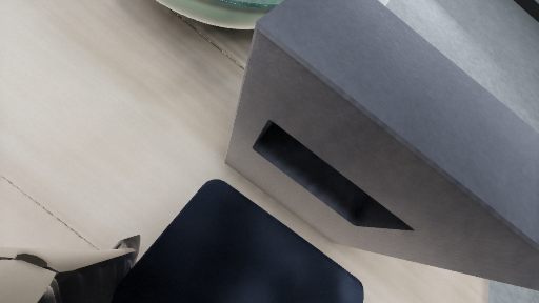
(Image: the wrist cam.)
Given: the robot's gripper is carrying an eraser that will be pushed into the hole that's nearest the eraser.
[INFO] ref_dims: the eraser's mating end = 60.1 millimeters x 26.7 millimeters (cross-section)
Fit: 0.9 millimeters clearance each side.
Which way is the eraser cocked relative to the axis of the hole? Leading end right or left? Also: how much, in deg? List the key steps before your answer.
Leading end at [281, 222]
20 mm back along its center line: [247, 278]
If it were straight, that would be at [248, 282]
The difference has a component of 2.8 px left
At about 3.33 px/mm, that's 2.8 / 3.33 = 0.8 mm
Its rear end leans asin(0.8 / 20) = 2° that way, so its leading end points right
Answer: right, 2°

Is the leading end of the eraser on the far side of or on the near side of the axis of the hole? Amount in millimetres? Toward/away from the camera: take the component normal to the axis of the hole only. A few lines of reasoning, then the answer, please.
Leading end at [281, 222], hole at [320, 183]
Gap along the axis ≈ 21.4 mm
Pushed straight in, it lands at [307, 175]
Its miss has a component of 0.9 px to the near side
Scale that way ≈ 1.07 px/mm
Offset = 0.9 / 1.07 = 0.8 mm
Answer: near side, 0.8 mm

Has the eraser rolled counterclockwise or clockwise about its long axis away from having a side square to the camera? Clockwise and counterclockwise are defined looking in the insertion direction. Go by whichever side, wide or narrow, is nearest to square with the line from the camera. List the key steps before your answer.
Across its leading end, its midline runs from [216, 176] to [339, 264]
Square to the camera, that would run from [221, 180] to [356, 276]
So it's rolled about 23° clockwise
Answer: clockwise

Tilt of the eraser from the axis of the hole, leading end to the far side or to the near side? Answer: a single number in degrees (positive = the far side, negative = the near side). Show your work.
Leading end at [281, 222]
20 mm back along its center line: [247, 278]
If it were straight, that would be at [248, 282]
The difference has a component of 1.4 px to the far side
At about 0.49 px/mm, that's 1.4 / 0.49 = 2.9 mm
Its rear end leans asin(2.9 / 20) = 8° that way, so its leading end points to the near side
Answer: -8

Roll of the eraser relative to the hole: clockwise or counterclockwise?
clockwise
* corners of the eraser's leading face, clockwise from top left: [215, 174], [368, 284], [320, 251], [217, 177]
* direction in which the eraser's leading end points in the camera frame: [0.56, -0.78, 0.29]
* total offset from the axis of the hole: 5.7 mm
